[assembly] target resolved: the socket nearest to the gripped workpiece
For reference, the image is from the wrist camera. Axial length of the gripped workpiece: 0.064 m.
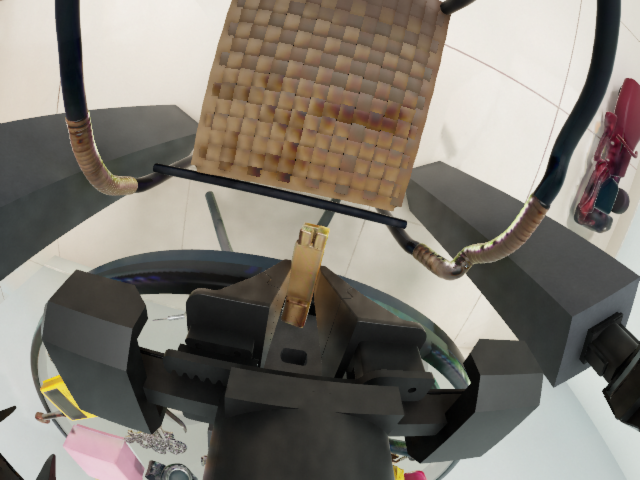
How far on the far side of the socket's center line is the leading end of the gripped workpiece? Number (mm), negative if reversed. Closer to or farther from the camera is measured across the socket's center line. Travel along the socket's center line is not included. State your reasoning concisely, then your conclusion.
Leading end at [293, 320], socket at [293, 356]
Gap along the axis ≈ 31.2 mm
Pushed straight in, it lands at [285, 356]
Its miss has a component of 1.7 px to the near side
Scale that way ≈ 1.02 px/mm
Offset = 1.7 / 1.02 = 1.7 mm
=> -1.7

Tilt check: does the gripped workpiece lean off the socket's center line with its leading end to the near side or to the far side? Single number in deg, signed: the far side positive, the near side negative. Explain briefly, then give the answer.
Leading end at [293, 320]
50 mm back along its center line: [309, 251]
If it were straight, that would be at [310, 248]
The difference has a component of 3.4 px to the near side
At about 0.78 px/mm, that's 3.4 / 0.78 = 4.4 mm
Its tail end leans asin(4.4 / 50) = 5° that way, so its leading end points to the far side
=> 5

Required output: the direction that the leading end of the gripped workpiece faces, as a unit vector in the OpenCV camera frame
[-0.22, 0.86, 0.46]

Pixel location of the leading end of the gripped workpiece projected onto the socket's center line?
[302, 321]

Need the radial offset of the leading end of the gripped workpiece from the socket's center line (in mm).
6.0 mm
